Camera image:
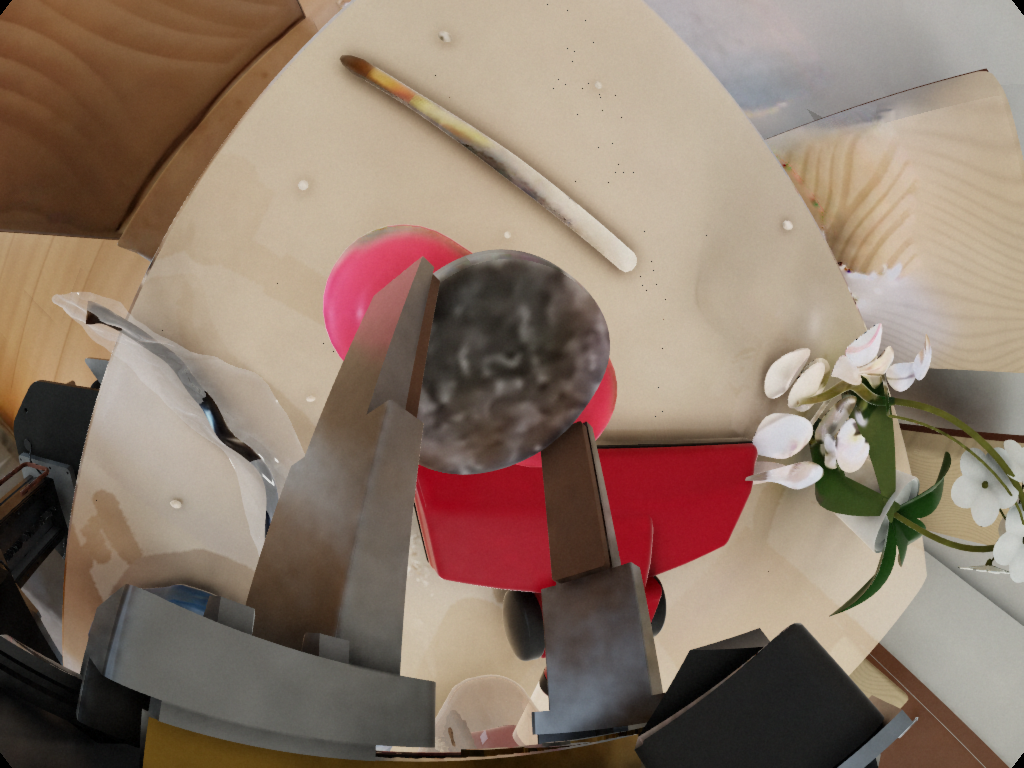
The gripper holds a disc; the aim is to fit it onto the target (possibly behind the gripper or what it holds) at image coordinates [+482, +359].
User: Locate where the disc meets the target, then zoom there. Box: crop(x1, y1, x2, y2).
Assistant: crop(110, 90, 680, 660)
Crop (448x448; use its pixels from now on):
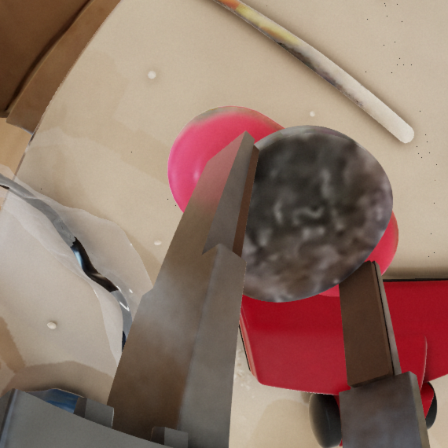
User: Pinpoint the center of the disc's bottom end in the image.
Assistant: (299, 218)
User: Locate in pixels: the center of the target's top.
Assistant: (292, 211)
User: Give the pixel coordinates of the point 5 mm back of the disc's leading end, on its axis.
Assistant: (303, 225)
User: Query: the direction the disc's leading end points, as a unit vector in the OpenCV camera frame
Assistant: [-0.31, -0.51, 0.80]
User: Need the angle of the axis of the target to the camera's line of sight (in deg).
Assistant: 17 deg
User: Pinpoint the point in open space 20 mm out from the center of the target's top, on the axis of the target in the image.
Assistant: (303, 226)
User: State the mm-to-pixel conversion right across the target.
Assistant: 2.6
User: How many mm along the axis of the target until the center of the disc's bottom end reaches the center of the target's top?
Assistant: 10.9 mm
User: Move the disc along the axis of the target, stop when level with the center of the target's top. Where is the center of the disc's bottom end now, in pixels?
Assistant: (293, 211)
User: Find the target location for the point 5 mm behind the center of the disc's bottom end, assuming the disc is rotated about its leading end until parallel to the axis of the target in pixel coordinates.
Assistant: (301, 222)
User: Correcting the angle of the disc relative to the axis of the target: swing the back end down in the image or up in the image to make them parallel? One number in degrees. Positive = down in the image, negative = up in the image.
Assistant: -14
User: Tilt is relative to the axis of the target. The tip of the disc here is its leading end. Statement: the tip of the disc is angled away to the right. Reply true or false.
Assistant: false
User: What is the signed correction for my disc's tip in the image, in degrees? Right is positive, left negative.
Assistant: 5°
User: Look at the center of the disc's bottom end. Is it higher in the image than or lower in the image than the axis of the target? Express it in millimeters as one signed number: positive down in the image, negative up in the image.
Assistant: -0.1
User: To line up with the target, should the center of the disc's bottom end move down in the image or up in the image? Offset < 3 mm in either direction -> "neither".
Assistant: neither
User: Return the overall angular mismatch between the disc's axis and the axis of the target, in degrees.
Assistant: 15 deg
